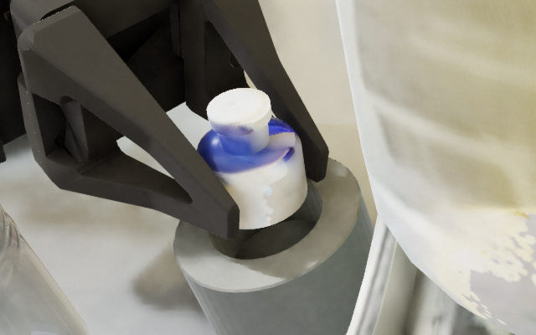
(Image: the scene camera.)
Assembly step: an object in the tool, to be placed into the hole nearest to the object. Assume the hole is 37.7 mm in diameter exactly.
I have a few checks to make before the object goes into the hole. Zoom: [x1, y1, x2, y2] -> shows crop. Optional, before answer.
[150, 40, 390, 280]
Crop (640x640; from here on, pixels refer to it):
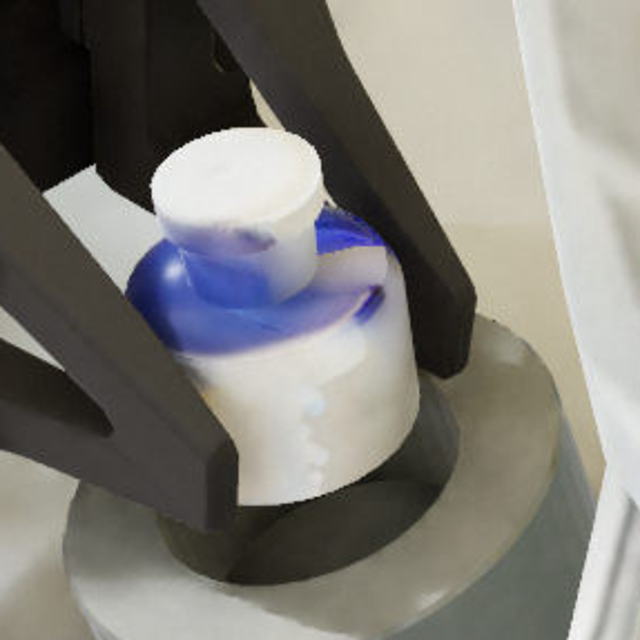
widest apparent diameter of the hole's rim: 319 px
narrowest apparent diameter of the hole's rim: 200 px
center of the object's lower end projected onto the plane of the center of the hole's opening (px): [305, 468]
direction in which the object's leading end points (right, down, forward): [0.15, 0.77, 0.61]
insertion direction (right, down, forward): [0.31, 0.74, 0.60]
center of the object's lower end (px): [280, 410]
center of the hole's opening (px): [306, 469]
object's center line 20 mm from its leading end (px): [251, 273]
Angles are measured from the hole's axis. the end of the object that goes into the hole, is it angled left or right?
left
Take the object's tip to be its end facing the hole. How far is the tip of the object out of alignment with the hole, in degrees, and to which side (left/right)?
9 degrees, left
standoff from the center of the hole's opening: 9 mm
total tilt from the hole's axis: 9°
